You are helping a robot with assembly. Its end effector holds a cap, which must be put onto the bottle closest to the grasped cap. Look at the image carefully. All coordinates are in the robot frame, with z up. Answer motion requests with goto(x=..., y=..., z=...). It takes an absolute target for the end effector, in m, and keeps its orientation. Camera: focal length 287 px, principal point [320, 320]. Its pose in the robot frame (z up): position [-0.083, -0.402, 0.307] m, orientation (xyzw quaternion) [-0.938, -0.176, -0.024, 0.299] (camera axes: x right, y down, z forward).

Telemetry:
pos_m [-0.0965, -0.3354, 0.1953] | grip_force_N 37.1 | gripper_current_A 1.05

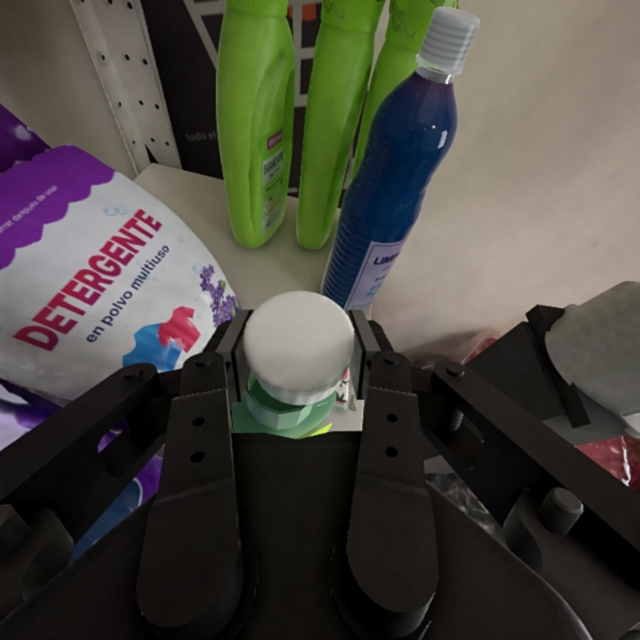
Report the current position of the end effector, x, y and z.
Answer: [-0.0965, -0.3354, 0.1953]
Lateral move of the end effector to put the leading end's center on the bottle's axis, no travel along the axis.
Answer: goto(x=-0.1020, y=-0.3424, z=0.1953)
